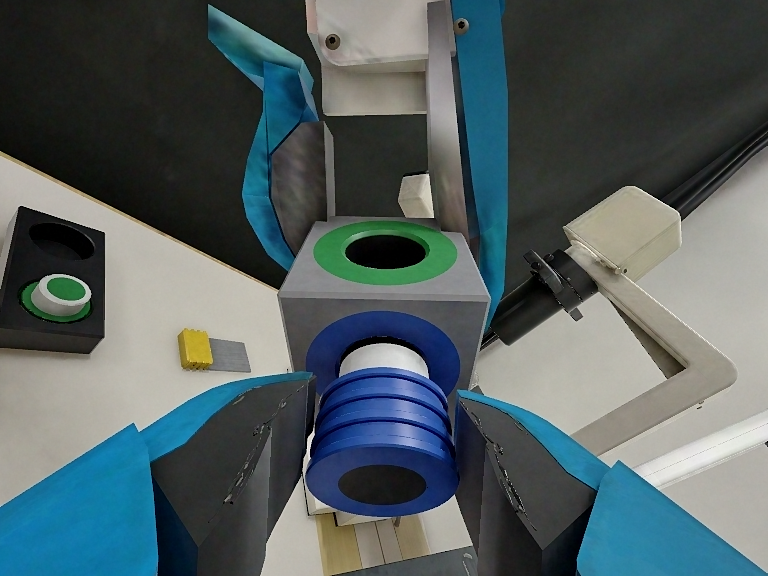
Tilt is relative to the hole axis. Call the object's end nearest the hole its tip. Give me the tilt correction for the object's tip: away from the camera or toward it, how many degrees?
Away from the camera, 3°
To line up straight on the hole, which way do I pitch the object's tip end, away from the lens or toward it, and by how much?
Away from the lens, 3°
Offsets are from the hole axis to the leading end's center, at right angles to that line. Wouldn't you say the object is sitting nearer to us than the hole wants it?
Yes
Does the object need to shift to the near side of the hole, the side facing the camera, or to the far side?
far
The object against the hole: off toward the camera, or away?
toward the camera
